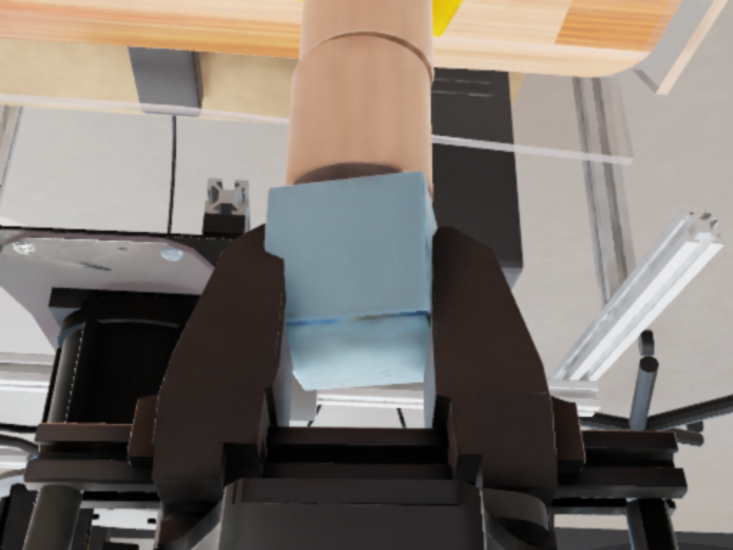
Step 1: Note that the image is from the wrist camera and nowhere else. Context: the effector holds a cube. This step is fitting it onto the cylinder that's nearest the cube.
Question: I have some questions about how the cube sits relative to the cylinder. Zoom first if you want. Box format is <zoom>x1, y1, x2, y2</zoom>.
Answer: <zoom>200, 90, 530, 420</zoom>
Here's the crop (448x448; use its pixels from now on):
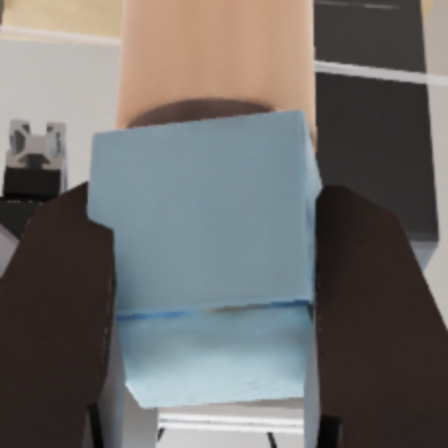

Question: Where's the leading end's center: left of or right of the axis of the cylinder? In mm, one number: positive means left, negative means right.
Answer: -1

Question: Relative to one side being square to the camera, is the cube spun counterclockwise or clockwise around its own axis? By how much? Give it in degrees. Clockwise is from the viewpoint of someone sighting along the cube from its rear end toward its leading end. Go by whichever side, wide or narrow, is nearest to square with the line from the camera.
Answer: 12° counterclockwise

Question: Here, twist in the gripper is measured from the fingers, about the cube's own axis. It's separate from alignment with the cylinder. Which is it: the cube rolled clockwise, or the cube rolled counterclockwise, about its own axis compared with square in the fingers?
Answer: counterclockwise

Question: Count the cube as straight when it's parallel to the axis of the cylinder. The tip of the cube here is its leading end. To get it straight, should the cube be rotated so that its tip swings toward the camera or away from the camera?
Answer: Toward the camera

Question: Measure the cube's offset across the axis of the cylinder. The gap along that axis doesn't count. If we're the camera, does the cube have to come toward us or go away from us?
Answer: toward us

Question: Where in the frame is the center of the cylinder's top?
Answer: (215, 155)

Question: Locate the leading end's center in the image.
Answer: (218, 178)

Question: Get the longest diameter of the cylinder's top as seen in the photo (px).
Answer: 204

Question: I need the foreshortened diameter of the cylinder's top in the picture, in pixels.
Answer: 109

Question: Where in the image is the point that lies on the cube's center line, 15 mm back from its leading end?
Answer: (217, 270)

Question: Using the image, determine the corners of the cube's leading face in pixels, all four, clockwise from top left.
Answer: (89, 129), (303, 105), (331, 221), (147, 238)

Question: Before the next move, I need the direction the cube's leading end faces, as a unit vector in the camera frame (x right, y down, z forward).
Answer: [0.01, -0.87, 0.48]

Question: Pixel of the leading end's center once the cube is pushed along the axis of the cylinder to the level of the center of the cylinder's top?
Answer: (218, 158)

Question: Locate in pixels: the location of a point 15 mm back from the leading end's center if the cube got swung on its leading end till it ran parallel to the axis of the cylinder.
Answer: (216, 272)
